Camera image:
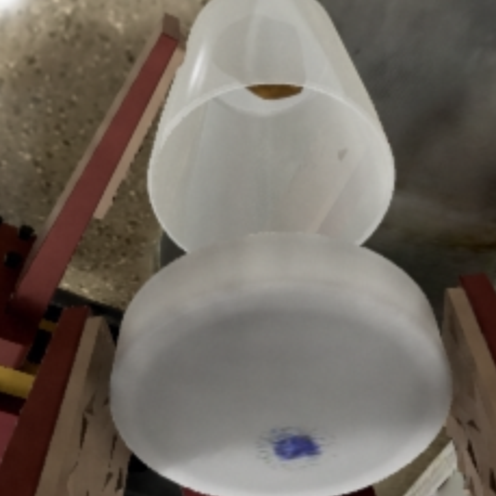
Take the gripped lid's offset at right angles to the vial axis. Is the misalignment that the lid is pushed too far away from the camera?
Yes
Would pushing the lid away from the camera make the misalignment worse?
Yes
